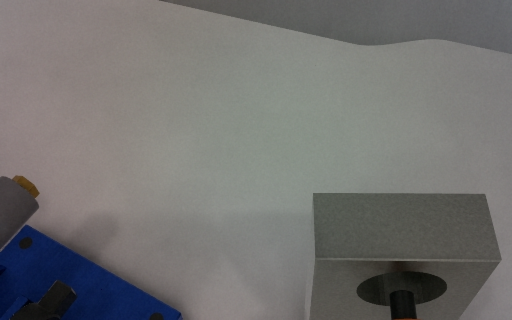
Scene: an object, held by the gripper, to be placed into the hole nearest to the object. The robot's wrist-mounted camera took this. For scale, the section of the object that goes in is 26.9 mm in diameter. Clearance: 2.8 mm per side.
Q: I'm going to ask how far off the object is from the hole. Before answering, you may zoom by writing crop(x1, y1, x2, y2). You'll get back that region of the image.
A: crop(342, 150, 512, 320)
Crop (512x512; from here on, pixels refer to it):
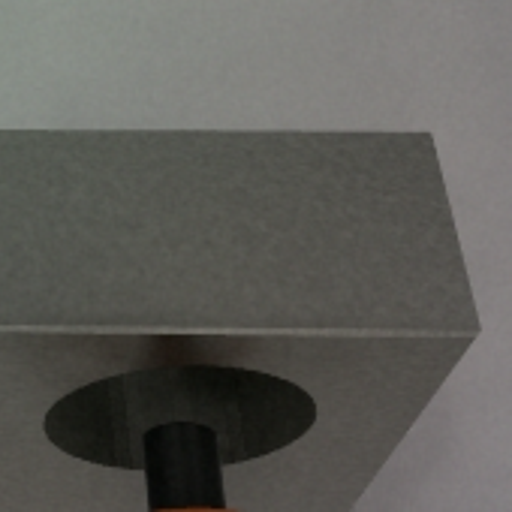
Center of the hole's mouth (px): [178, 421]
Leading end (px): [179, 432]
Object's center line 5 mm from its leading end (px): [183, 472]
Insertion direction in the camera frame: [0.03, -0.81, 0.59]
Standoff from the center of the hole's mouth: 1.5 mm
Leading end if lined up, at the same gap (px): [179, 433]
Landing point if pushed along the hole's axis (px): [177, 421]

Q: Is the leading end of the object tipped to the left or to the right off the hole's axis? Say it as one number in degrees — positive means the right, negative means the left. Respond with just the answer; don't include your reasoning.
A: 1

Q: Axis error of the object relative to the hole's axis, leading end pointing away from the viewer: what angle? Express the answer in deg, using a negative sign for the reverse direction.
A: -2

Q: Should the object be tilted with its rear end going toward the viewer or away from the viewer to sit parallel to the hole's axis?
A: Toward
